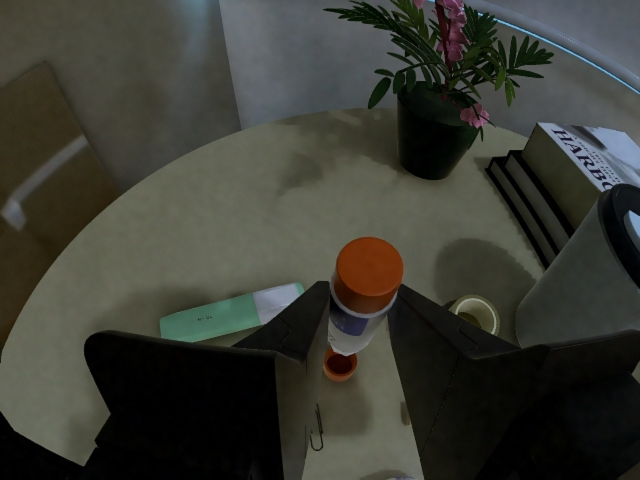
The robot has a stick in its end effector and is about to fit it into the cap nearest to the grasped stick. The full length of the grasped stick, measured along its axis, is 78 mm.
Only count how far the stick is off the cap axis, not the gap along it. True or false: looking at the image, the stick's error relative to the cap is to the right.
False
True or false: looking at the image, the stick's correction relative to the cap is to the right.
True
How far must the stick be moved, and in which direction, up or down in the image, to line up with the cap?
3.3 mm up
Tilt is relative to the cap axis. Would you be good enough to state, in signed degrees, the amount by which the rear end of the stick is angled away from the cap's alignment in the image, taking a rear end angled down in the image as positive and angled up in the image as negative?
+4°
